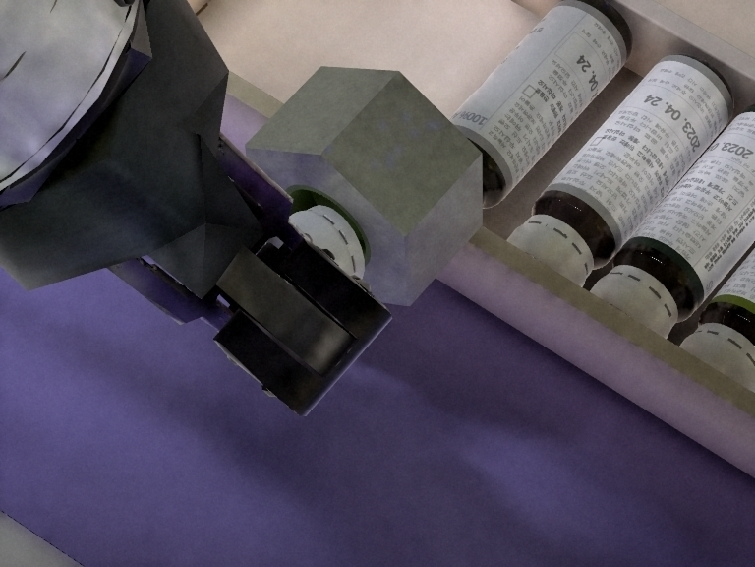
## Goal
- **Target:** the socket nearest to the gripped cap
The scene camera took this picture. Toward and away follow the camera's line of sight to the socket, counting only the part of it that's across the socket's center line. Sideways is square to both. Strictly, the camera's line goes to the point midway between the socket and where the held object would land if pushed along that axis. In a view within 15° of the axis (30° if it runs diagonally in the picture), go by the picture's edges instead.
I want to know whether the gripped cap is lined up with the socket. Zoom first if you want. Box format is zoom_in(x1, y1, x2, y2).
zoom_in(250, 120, 470, 340)
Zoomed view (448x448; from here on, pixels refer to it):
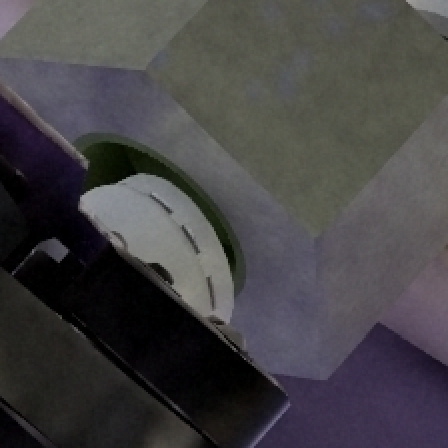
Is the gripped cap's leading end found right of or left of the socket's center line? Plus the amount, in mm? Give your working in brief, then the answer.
Leading end at [173, 256], socket at [155, 218]
Gap along the axis ≈ 3.8 mm
Pushed straight in, it lands at [193, 234]
Its miss has a component of 38.6 px right
Scale that way ≈ 8.81 px/mm
Offset = 38.6 / 8.81 = 4.4 mm
=> Right, 4.4 mm
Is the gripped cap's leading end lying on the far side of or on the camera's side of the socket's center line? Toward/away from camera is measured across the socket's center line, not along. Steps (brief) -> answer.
Leading end at [173, 256], socket at [155, 218]
Gap along the axis ≈ 3.8 mm
Pushed straight in, it lands at [193, 234]
Its miss has a component of 14.2 px towards the camera
Scale that way ≈ 4.16 px/mm
Offset = 14.2 / 4.16 = 3.4 mm
=> Camera's side
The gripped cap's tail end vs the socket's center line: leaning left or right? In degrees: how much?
Left, 16°
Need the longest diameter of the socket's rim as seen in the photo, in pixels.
200 px
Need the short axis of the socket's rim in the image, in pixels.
94 px
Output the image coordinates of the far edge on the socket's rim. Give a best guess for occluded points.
[124, 252]
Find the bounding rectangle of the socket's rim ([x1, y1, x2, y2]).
[77, 141, 235, 294]
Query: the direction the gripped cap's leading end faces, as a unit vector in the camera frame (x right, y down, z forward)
[0.73, -0.41, 0.54]
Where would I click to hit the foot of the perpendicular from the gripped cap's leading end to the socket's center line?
[135, 240]
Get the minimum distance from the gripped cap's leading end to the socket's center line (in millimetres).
5.5 mm
